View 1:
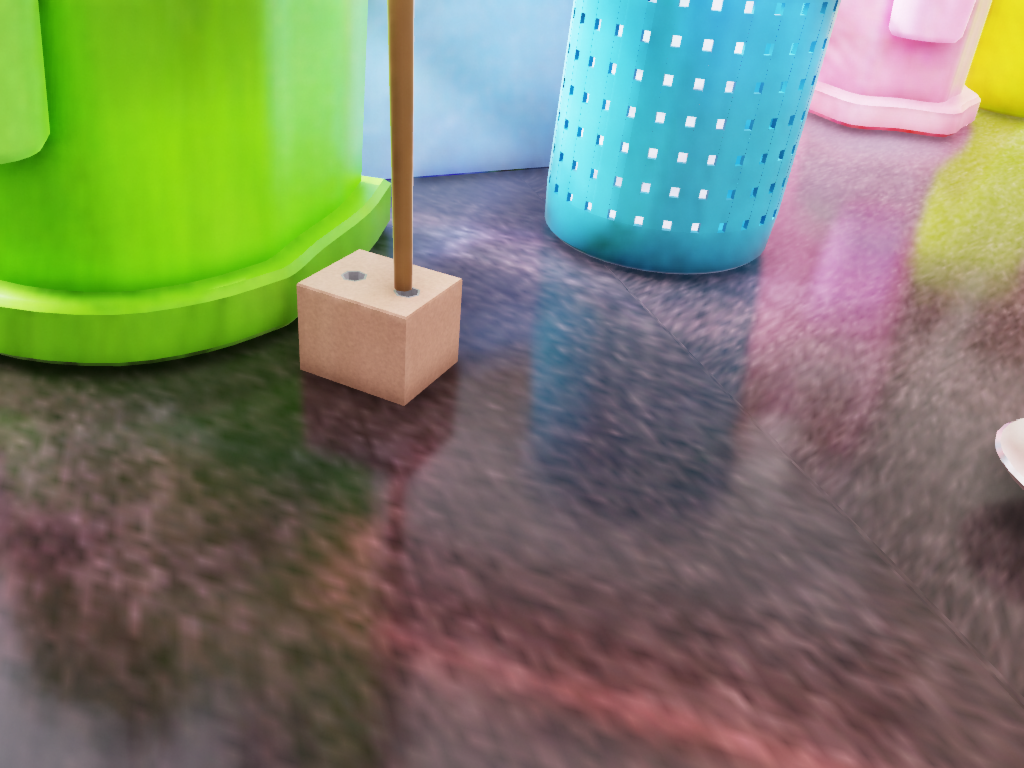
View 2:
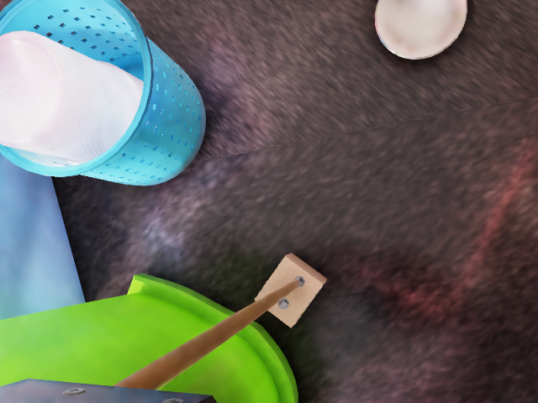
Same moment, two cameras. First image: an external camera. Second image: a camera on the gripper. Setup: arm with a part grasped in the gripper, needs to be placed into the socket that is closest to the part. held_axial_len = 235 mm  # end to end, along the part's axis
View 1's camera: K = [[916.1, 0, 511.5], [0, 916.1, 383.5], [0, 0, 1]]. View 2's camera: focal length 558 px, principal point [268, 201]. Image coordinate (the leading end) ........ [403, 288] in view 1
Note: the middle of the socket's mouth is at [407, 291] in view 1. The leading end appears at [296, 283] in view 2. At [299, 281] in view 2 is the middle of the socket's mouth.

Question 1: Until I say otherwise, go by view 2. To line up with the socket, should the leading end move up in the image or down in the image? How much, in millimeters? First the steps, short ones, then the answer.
Leading end at [296, 283], socket at [299, 281]
Gap along the axis ≈ 0.4 mm
Pushed straight in, it lands at [296, 282]
Its miss has a component of 1.4 px down in the image
Scale that way ≈ 1.78 px/mm
Offset = 1.4 / 1.78 = 0.8 mm
Answer: Up, 0.8 mm
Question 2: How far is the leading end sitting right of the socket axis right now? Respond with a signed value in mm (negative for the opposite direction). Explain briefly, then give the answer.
Leading end at [296, 283], socket at [299, 281]
Gap along the axis ≈ 0.4 mm
Pushed straight in, it lands at [296, 282]
Its miss has a component of 2.4 px left
Scale that way ≈ 1.76 px/mm
Offset = 2.4 / 1.76 = 1.4 mm
Answer: -1.4
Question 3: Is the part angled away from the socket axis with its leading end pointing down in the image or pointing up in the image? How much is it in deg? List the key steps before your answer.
Leading end at [296, 283]
50 mm back along its center line: [274, 297]
If it were straight, that would be at [280, 295]
The difference has a component of 2.5 px down in the image
At about 2.11 px/mm, that's 2.5 / 2.11 = 1.2 mm
Its back end leans asin(1.2 / 50) = 1° that way, so its leading end points up in the image
Answer: Up, 1°
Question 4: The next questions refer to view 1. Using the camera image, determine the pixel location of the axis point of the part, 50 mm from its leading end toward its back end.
[401, 75]
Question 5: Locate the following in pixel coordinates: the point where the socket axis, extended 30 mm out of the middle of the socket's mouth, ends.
[409, 172]
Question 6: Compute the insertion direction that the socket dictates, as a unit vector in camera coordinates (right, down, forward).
[-0.08, 0.85, 0.51]
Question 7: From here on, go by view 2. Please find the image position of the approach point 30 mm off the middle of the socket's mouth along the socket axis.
[290, 288]
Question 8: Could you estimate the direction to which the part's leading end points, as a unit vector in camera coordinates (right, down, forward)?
[0.26, 0.00, 0.97]
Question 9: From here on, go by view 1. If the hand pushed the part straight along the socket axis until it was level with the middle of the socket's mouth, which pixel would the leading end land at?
[403, 289]
